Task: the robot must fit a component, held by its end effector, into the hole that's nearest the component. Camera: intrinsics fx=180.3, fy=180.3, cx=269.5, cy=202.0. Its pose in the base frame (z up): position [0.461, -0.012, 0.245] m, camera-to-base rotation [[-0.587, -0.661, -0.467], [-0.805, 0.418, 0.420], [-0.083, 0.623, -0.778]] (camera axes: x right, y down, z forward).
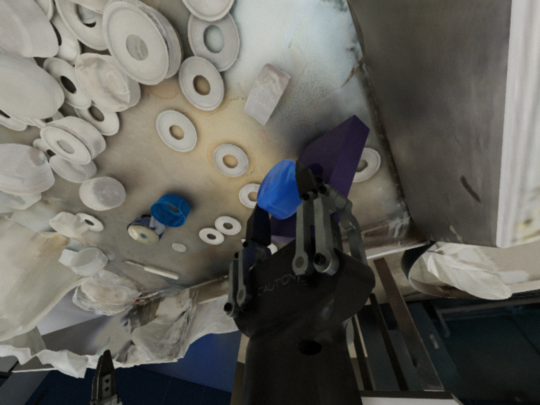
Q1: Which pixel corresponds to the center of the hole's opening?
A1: (301, 187)

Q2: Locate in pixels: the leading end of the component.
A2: (290, 194)

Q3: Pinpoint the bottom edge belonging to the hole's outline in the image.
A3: (284, 210)

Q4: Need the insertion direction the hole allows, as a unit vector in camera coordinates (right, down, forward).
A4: [0.81, 0.50, 0.31]

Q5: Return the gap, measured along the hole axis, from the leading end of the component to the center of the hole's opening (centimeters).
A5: 0.5 cm

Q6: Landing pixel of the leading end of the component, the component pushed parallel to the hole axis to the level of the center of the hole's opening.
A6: (294, 196)

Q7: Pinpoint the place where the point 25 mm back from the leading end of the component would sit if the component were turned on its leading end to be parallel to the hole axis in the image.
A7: (271, 181)

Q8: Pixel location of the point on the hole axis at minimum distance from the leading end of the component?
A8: (297, 184)

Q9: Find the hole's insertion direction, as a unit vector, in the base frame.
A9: [-0.95, -0.31, 0.00]

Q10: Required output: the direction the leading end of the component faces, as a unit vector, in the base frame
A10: [-0.96, -0.24, -0.11]

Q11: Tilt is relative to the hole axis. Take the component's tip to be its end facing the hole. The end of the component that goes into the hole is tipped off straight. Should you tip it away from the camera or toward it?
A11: toward

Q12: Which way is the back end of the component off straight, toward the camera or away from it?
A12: Toward the camera, by 8°.

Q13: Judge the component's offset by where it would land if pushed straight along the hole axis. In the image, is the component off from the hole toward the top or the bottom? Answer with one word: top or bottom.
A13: bottom

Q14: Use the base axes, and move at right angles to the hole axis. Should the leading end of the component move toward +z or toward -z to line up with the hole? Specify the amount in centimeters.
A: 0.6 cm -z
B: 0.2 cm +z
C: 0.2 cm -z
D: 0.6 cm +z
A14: A

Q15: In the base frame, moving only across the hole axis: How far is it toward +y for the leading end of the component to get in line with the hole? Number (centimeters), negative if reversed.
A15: -1.0
